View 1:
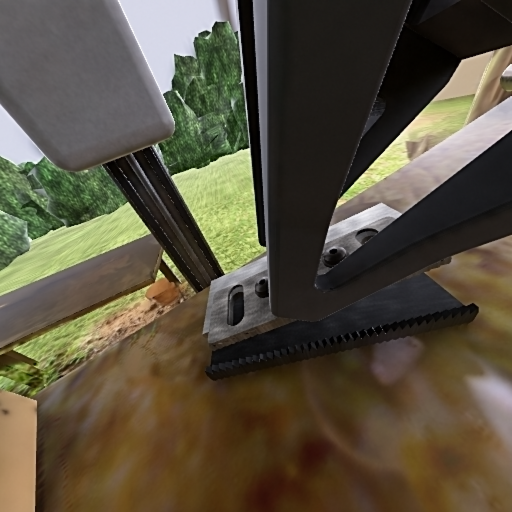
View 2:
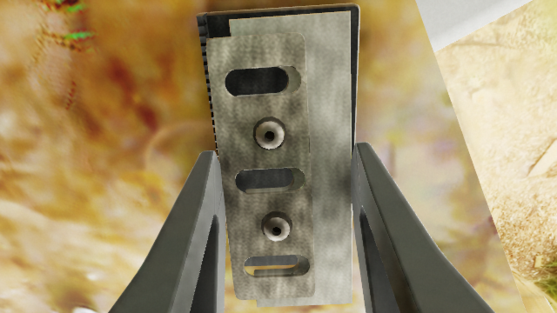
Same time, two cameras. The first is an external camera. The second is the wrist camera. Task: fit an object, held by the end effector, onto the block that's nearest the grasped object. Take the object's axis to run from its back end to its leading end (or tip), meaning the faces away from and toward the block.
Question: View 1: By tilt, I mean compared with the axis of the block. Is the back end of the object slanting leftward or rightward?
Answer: It slants leftward.

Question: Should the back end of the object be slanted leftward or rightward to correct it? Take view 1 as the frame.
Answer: It should be slanted rightward.

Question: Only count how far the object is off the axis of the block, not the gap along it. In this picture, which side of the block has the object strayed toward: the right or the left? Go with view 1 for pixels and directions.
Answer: It has strayed toward the left.
